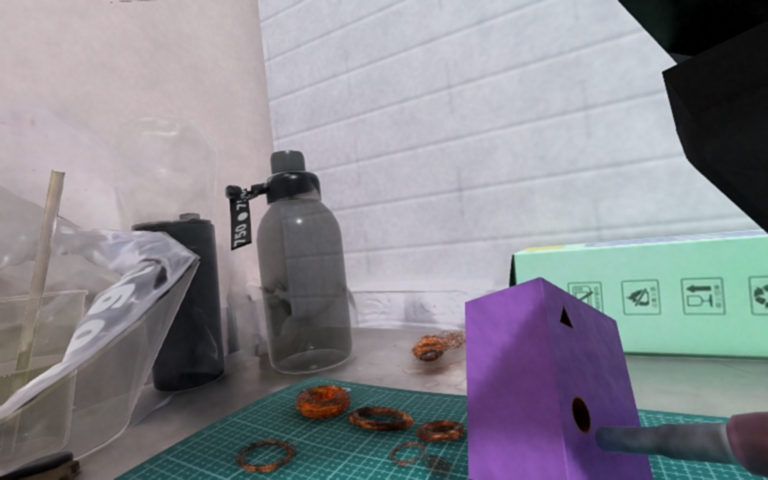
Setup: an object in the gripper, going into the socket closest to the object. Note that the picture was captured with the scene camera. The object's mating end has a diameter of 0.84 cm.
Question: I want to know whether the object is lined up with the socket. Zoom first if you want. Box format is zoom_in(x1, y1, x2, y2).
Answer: zoom_in(530, 320, 690, 480)
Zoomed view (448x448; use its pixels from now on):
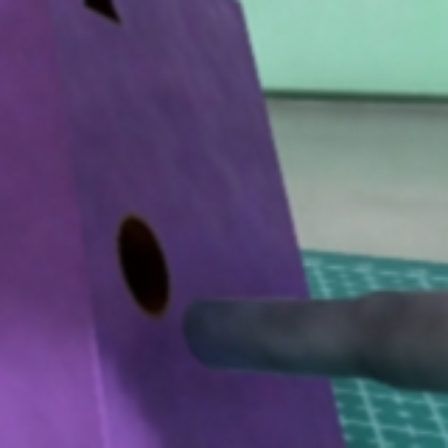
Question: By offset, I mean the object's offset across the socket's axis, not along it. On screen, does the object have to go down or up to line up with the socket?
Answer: Up
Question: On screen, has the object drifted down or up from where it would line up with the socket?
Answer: Down
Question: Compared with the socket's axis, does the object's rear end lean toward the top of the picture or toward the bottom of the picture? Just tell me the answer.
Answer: down
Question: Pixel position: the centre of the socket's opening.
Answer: (143, 264)
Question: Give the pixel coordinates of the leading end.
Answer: (194, 332)
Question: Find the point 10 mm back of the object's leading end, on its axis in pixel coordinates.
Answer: (303, 336)
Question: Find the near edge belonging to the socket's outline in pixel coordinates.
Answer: (121, 264)
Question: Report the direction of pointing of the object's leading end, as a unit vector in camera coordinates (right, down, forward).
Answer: [-0.63, 0.32, 0.71]
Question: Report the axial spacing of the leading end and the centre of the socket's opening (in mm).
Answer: 3.5 mm
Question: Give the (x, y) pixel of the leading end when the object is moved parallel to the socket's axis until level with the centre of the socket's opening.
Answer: (160, 333)
